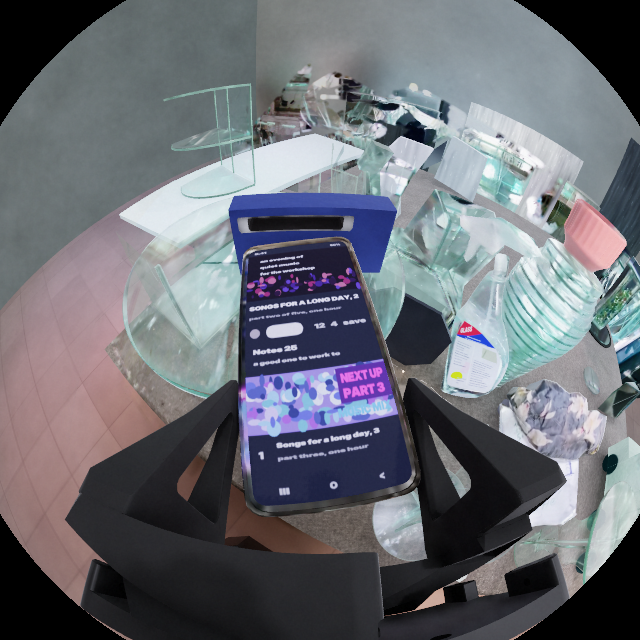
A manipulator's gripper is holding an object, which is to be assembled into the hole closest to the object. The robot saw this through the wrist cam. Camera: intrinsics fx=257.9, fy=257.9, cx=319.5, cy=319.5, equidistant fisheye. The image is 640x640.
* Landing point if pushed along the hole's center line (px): [296, 225]
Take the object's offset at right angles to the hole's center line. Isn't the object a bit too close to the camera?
No
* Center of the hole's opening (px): [295, 223]
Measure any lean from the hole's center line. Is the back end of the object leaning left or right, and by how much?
Right, 3°
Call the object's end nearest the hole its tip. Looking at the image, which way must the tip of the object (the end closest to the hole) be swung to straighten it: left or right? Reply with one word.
right
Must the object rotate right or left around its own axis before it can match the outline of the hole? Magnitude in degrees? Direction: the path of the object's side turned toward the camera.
4° right
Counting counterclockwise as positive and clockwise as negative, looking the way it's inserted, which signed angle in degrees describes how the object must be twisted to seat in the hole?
-4°
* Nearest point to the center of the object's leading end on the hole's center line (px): [296, 243]
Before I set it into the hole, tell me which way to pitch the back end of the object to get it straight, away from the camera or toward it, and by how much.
Toward the camera by 2°
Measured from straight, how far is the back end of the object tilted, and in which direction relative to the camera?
2°, away from the camera
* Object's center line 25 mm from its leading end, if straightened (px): [297, 270]
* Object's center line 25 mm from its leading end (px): [300, 271]
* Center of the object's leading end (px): [296, 246]
